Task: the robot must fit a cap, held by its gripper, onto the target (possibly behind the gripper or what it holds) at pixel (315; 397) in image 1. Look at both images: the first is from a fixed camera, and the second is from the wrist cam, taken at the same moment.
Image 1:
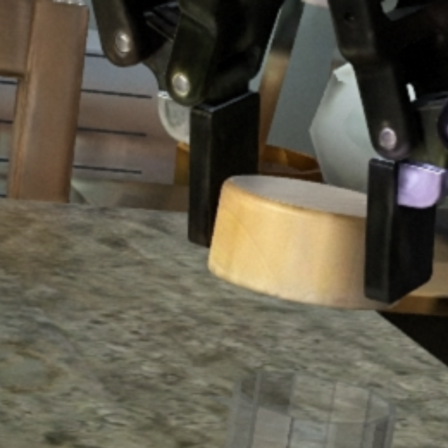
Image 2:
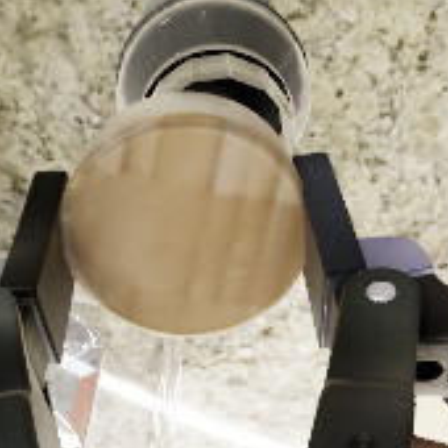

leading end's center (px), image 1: (303, 285)
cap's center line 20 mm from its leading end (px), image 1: (317, 208)
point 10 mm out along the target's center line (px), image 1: (321, 360)
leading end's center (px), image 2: (187, 196)
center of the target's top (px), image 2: (220, 147)
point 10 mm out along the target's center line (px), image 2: (221, 161)
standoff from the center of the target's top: 27.7 mm
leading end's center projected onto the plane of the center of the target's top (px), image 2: (188, 153)
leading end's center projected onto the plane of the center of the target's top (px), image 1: (286, 388)

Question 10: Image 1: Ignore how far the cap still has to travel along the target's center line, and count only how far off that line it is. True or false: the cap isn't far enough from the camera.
False

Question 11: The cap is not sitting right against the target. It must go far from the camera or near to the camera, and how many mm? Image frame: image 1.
Near to the camera, by 3.7 mm.

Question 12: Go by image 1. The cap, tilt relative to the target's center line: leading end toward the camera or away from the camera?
toward
